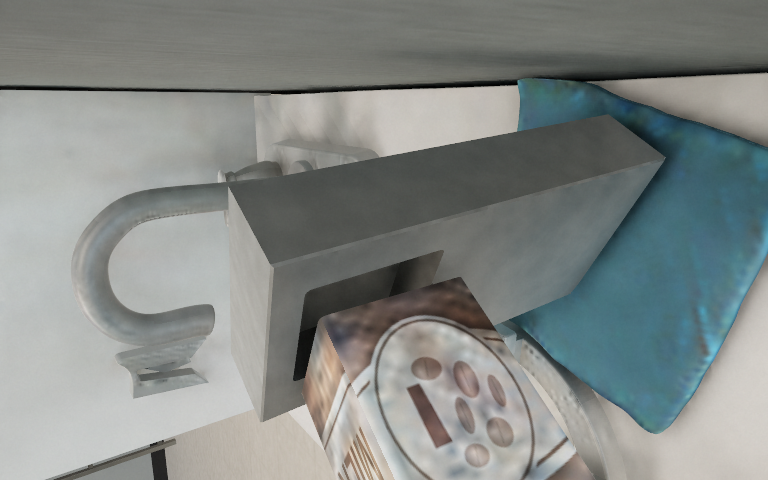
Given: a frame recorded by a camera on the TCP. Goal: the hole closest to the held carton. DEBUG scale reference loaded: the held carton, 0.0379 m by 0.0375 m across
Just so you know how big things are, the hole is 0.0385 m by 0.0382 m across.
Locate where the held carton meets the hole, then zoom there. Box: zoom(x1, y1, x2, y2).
zoom(220, 170, 530, 480)
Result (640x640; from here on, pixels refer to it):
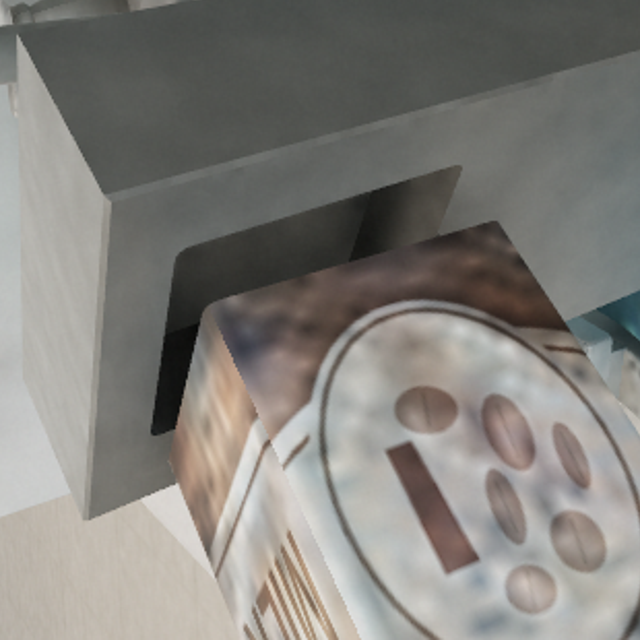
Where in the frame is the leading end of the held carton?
(327,346)
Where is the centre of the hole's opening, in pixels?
(302,304)
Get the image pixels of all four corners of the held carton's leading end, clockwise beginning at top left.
(204,304), (502,217), (415,377), (167,465)
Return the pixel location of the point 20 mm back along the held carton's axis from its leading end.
(404,494)
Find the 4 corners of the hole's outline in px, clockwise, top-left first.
(176,250), (465,161), (393,343), (149,438)
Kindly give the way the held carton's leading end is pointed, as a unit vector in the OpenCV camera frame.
[-0.43, -0.73, 0.52]
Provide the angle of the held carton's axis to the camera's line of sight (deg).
67.4
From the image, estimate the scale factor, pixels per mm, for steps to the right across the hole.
8.0
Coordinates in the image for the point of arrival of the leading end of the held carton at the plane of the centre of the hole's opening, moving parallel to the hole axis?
(302,306)
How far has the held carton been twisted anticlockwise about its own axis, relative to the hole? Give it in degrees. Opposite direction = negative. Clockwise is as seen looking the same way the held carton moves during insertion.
+0.5
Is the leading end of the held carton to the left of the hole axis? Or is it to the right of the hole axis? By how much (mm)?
0.1 mm left
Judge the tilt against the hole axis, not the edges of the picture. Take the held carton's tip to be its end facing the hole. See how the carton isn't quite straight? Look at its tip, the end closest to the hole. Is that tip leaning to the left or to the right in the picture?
Right
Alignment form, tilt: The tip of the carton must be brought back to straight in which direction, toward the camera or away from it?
The tip must be brought back 2.0° away from the camera.
